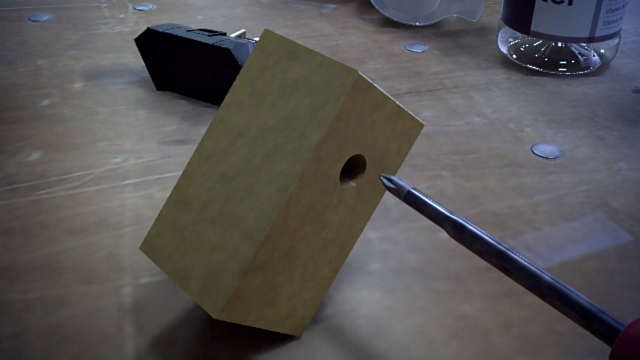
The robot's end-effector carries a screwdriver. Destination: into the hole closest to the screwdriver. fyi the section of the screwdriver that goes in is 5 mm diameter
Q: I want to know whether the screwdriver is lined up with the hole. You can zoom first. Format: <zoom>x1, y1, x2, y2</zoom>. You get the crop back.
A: <zoom>280, 80, 470, 270</zoom>
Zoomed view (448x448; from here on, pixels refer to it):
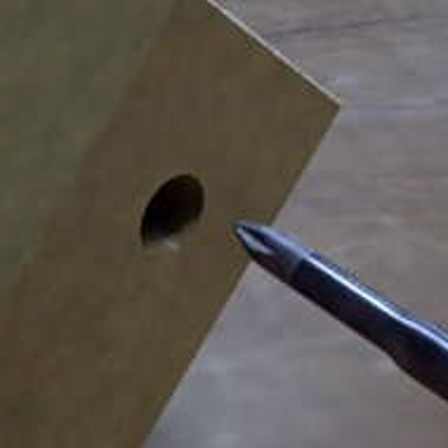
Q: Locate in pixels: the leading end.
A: x=237, y=226
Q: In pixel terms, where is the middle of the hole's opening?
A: x=172, y=214
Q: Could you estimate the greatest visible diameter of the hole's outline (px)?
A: 89
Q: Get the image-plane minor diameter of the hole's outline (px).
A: 53
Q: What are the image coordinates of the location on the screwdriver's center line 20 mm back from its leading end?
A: x=364, y=311
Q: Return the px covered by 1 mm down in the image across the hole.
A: 8.3
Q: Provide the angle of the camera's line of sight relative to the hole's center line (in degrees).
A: 53
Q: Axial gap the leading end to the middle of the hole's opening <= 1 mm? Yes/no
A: No
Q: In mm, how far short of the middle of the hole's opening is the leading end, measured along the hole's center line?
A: 8.8 mm
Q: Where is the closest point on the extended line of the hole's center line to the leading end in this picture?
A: x=224, y=245
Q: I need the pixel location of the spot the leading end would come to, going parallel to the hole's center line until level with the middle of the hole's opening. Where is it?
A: x=185, y=196
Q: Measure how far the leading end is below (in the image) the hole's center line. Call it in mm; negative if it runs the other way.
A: -2.7
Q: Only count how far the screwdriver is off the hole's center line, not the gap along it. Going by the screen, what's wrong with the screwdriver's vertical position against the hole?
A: It's high
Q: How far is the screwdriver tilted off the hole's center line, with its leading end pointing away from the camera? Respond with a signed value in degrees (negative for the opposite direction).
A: -2
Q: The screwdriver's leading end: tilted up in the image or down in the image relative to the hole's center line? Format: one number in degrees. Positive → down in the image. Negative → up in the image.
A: -3
